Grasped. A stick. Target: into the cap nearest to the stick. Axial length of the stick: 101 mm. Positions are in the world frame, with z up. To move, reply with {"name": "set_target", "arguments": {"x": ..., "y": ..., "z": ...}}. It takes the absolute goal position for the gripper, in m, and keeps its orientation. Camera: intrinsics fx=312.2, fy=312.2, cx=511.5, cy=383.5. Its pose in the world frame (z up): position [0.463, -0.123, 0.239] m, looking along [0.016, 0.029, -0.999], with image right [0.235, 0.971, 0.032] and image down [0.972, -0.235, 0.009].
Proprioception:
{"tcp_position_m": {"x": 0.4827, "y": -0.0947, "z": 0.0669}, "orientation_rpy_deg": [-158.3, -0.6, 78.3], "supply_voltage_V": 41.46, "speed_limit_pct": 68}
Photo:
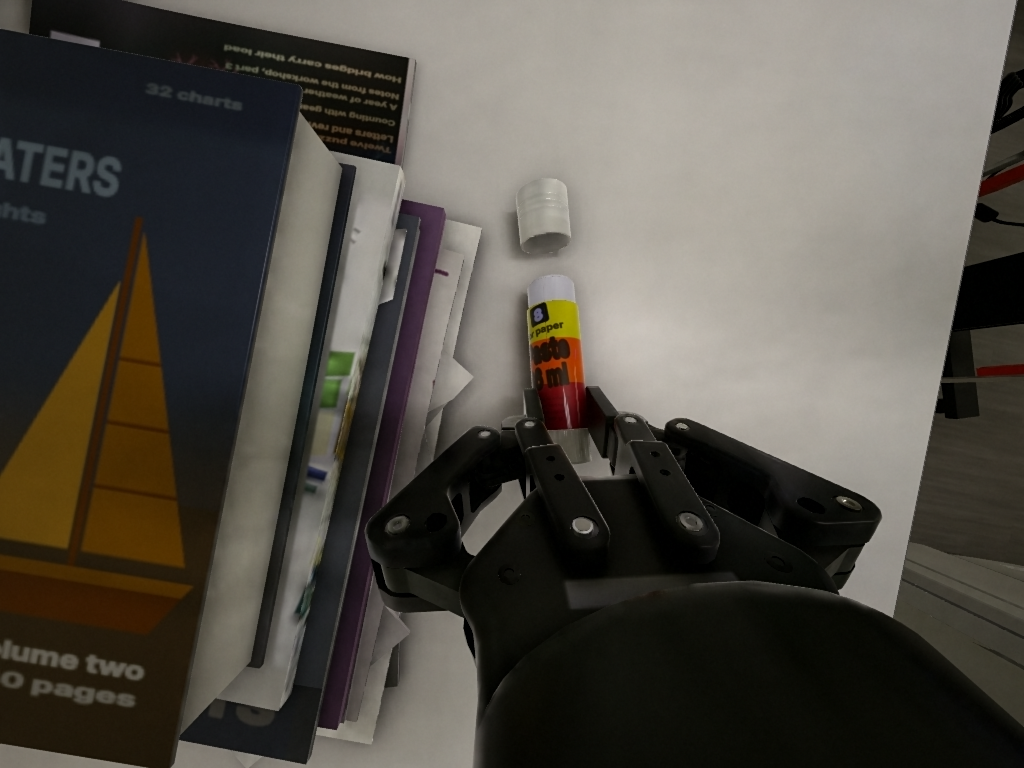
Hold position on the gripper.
{"name": "set_target", "arguments": {"x": 0.4827, "y": -0.0947, "z": 0.0669}}
